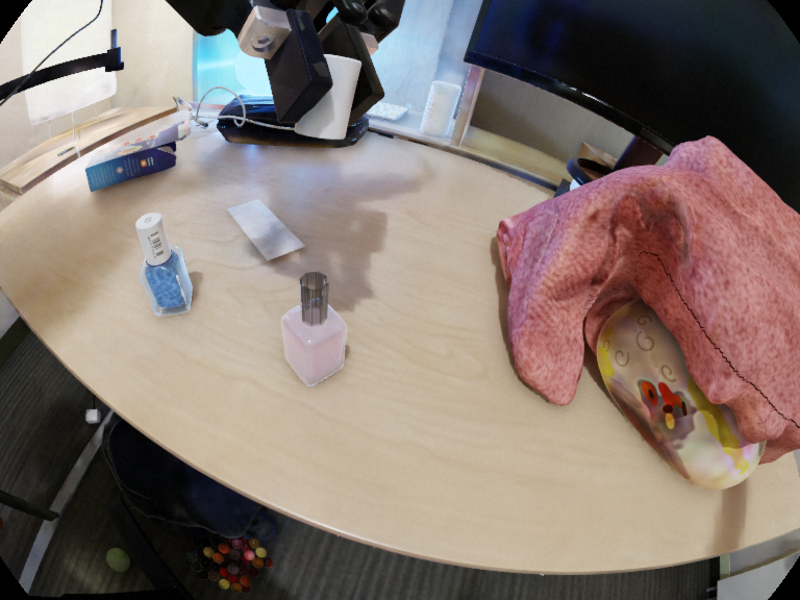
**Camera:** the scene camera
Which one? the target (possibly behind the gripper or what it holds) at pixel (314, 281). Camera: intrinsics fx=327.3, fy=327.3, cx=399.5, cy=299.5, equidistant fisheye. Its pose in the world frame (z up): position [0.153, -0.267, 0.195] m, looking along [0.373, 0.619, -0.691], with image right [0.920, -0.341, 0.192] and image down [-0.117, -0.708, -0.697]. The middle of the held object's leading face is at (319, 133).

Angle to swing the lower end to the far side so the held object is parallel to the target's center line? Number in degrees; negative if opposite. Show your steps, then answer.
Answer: If it were straight, the held object would be seen about 73° from end-on
It's seen about 81° from end-on
Its back end leans 81 - 73 = 8° to the far side, so its lower end points to the near side
Final answer: 8

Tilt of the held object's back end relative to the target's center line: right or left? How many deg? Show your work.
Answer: Lower end at (319, 133)
20 mm back along its center line: (331, 78)
If it were straight, that would be at (325, 78)
The difference has a component of 5.6 px right
At about 3.06 px/mm, that's 5.6 / 3.06 = 1.8 mm
Its back end leans asin(1.8 / 20) = 5° that way, so its lower end points left
Final answer: 5° right

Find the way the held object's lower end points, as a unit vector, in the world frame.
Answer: [-0.11, -0.12, -0.99]

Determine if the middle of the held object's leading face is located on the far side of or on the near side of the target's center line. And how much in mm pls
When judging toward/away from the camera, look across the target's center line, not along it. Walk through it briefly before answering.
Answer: Lower end at (319, 133), target at (314, 281)
Gap along the axis ≈ 65.1 mm
Pushed straight on, it lands at (312, 274)
Its miss has a component of 6.5 px to the far side
Scale that way ≈ 1.49 px/mm
Offset = 6.5 / 1.49 = 4.4 mm
Final answer: 4.4 mm to the far side

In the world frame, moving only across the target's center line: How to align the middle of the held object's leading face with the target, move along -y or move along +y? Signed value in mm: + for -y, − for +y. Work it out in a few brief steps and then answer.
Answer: Move right ≈ 0.9 mm, along [0.99, -0.17, 0.00]
Move to the far side ≈ -4.3 mm, along [0.17, 0.99, 0.00]
y: 0.9 × -0.17 + -4.3 × 0.99 = -4.4 mm
Final answer: 4.4

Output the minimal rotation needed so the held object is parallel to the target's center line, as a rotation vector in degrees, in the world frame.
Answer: [7, -6, 0]

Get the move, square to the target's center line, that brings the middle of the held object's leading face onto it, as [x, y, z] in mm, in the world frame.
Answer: [0.2, -4.4, 0.0]
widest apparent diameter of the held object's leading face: 51 px
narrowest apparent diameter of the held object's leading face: 8 px
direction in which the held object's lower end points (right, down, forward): [-0.25, 0.78, 0.57]
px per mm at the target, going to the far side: 1.5
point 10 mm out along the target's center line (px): (314, 264)
